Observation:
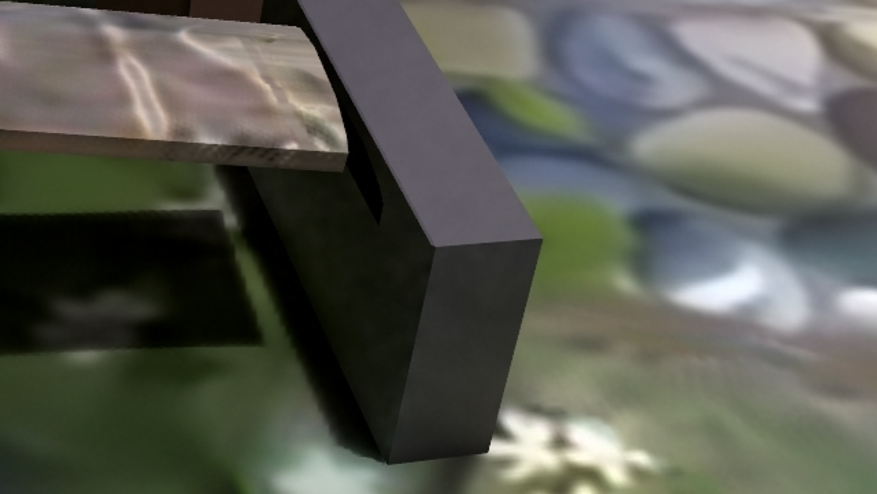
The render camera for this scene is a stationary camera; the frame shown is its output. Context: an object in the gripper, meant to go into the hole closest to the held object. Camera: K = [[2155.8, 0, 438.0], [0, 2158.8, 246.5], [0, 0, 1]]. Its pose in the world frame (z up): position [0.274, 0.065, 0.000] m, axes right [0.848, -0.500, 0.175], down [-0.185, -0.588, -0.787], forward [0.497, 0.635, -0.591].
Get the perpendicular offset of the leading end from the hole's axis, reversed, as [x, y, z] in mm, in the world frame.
[-1.4, -7.7, -6.8]
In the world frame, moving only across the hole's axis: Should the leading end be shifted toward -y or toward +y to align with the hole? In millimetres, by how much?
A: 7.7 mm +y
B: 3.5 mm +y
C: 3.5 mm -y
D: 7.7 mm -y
D
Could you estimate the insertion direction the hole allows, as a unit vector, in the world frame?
[0.98, -0.18, 0.00]
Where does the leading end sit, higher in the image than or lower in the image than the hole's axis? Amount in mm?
10.1 mm higher
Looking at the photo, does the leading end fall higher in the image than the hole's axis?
yes
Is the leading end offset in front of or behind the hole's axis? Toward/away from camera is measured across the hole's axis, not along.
behind
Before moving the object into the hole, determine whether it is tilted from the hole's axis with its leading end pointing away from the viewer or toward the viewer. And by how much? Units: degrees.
0 degrees
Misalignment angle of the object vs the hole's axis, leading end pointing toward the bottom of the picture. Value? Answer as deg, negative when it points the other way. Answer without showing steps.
+7
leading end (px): [320, 89]
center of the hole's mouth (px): [345, 137]
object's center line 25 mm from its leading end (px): [202, 79]
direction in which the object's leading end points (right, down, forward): [0.92, 0.04, 0.38]
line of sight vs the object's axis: 71 degrees
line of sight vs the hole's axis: 70 degrees
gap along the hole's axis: 4.1 mm
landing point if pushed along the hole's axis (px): [339, 88]
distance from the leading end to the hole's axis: 10.4 mm
